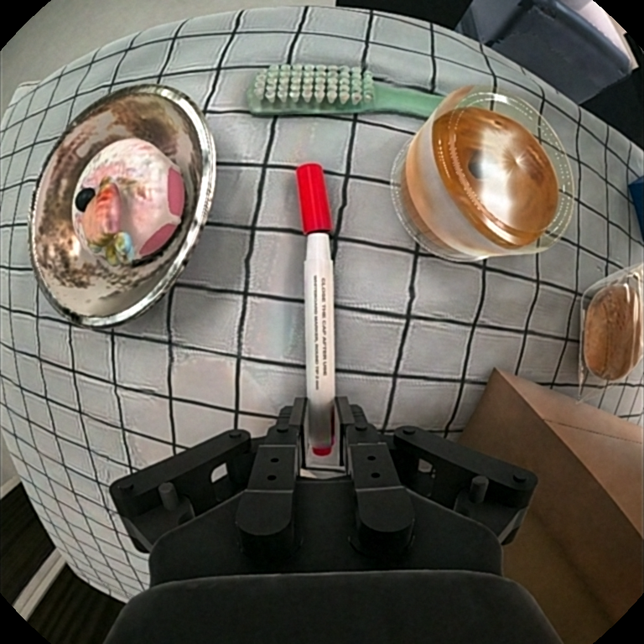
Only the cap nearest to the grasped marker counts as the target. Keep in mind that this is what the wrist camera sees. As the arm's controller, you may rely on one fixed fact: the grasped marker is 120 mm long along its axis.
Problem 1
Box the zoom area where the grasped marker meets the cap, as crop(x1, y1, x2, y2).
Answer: crop(230, 190, 360, 320)
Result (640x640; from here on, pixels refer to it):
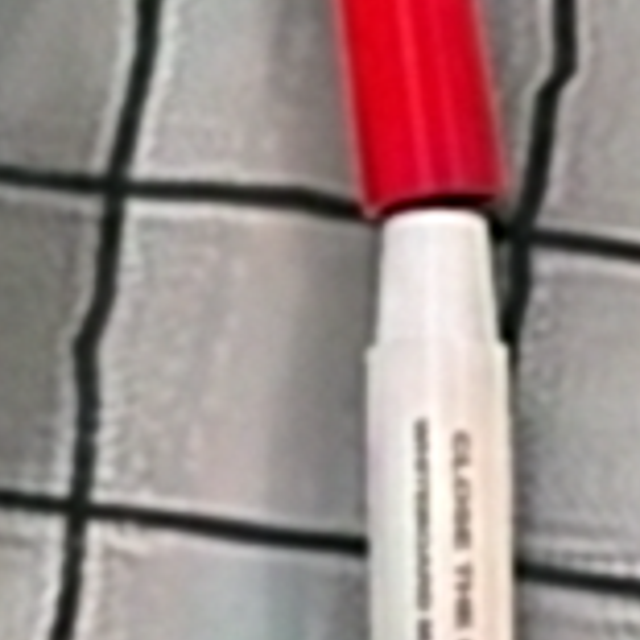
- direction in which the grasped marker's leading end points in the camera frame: [-0.02, -1.00, -0.04]

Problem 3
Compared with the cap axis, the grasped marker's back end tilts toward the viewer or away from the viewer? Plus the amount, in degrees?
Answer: toward, 7°

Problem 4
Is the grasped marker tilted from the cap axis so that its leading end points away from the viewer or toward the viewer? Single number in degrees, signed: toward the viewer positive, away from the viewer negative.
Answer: -7
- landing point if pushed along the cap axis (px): (432, 203)
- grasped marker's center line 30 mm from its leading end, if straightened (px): (474, 496)
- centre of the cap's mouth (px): (436, 204)
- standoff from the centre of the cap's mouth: 2.1 mm

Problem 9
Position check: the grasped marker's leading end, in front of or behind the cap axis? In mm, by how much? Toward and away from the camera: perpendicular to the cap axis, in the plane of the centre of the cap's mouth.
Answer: Hard to tell from this view: probably between 9.0 mm in front and 5.0 mm behind. A closer look or another angle would help.
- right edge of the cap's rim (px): (497, 196)
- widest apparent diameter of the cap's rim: 124 px
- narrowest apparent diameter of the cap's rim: 18 px
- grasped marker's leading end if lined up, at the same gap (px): (439, 223)
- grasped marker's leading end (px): (435, 222)
